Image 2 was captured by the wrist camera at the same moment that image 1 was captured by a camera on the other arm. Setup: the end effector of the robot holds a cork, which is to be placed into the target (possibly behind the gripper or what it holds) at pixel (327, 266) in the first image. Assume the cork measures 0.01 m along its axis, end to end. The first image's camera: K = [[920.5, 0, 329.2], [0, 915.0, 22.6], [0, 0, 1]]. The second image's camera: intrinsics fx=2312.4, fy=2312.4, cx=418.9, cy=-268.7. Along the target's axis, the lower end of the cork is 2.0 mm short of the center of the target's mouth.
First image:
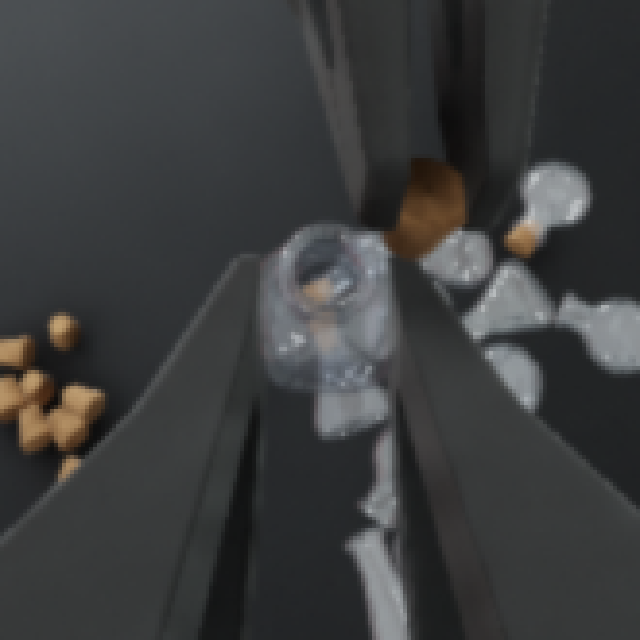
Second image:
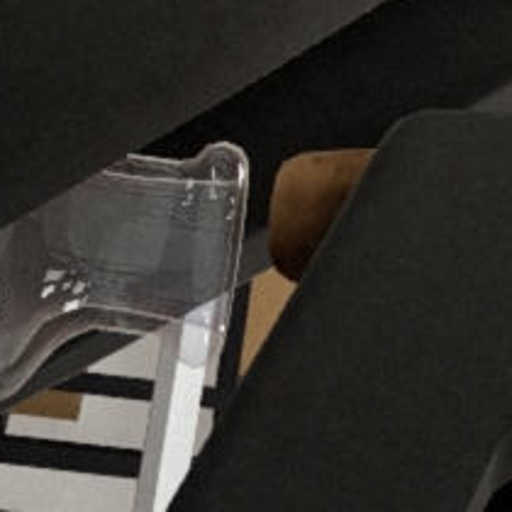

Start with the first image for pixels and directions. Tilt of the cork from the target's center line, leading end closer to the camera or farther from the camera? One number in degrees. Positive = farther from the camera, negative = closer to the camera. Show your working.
Leading end at [405, 239]
10 mm back along its center line: [435, 187]
If it were straight, that would be at [413, 198]
The difference has a component of 14.5 px farther from the camera
At about 9.83 px/mm, that's 14.5 / 9.83 = 1.5 mm
Its tail end leans asin(1.5 / 10) = 9° that way, so its leading end points closer to the camera
=> -9

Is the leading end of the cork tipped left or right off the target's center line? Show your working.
Leading end at [405, 239]
10 mm back along its center line: [435, 187]
If it were straight, that would be at [413, 198]
The difference has a component of 20.9 px right
At about 10.86 px/mm, that's 20.9 / 10.86 = 1.9 mm
Its tail end leans asin(1.9 / 10) = 11° that way, so its leading end points left
=> left

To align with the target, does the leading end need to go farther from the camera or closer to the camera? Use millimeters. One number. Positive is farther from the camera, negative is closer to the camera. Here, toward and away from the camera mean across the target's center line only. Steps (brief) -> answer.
The first image: leading end at [405, 239], target at [327, 266]
The second image: leading end at [276, 213], target at [231, 257]
Let g be the gap along the axis, d the offset away from the first image's camera, and s the offset to the right in the first image
s ≈ 7.5 mm
In the first image it looks 2.8 mm out along the axis: 0.35 g + 0.93 d - 0.1 s = 2.8
In the second image it looks 1.7 mm out along the axis: 1.0 g - 0.02 d - 0.03 s = 1.7
Solving: g = 2.0 mm, d = 3.1 mm
=> -3.1
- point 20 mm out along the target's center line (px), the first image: [329, 180]
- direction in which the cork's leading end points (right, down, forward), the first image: [-0.22, 0.66, 0.72]
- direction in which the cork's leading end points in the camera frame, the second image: [-0.97, -0.06, 0.22]
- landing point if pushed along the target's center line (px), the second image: [231, 208]
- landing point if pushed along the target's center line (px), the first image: [404, 247]
